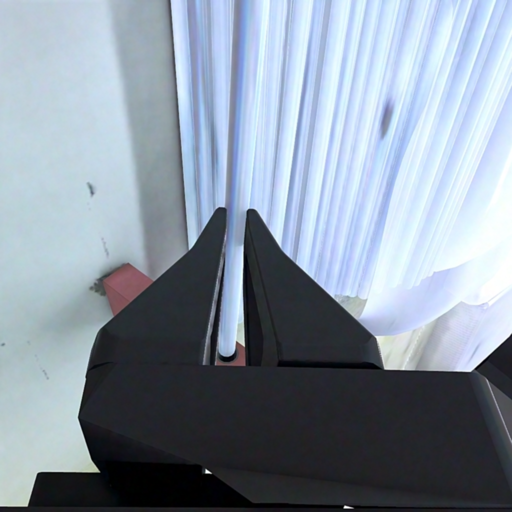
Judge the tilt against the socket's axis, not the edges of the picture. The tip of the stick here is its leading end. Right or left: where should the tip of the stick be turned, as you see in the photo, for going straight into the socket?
right
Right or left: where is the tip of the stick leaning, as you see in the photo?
left
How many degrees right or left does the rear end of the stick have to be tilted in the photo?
4° left.
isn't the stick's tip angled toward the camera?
no
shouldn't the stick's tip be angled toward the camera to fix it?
yes
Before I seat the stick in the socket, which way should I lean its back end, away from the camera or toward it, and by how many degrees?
Away from the camera, by 5 degrees.
